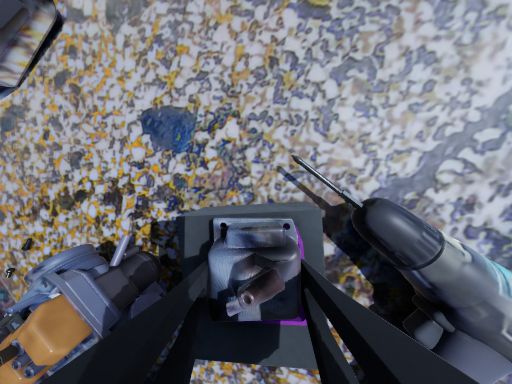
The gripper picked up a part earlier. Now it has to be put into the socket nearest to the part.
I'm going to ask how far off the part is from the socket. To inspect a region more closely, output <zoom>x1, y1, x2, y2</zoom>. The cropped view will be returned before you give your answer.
<zoom>160, 190, 350, 380</zoom>
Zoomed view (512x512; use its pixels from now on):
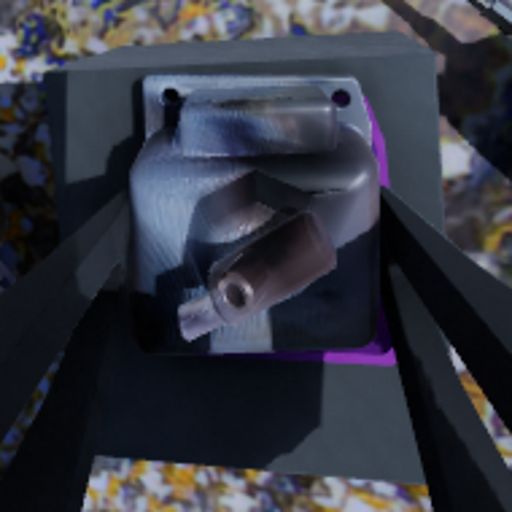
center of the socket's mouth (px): [276, 230]
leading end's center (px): [258, 200]
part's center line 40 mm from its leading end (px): [260, 324]
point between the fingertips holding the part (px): [254, 207]
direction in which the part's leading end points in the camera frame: [-0.01, -0.05, 1.00]
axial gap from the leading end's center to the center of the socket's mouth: 0.0058 m
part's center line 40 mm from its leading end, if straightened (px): [225, 324]
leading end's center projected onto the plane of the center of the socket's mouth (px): [261, 189]
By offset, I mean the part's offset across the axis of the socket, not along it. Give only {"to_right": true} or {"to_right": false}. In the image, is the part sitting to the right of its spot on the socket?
{"to_right": false}
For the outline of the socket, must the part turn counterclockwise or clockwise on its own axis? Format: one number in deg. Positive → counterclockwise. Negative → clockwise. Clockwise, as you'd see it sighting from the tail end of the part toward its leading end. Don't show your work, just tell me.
5.1
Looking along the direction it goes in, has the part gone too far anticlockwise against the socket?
No
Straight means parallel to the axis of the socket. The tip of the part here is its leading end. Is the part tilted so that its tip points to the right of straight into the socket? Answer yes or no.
no
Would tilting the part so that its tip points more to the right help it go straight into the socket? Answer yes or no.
yes
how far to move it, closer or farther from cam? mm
farther, 10.4 mm
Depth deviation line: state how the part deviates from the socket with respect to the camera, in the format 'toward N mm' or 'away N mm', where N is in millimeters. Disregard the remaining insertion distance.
toward 10.4 mm
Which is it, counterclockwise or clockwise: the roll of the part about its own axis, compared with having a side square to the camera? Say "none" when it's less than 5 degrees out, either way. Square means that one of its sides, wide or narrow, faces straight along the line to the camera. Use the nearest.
none
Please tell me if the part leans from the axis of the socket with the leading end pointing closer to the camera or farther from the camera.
farther
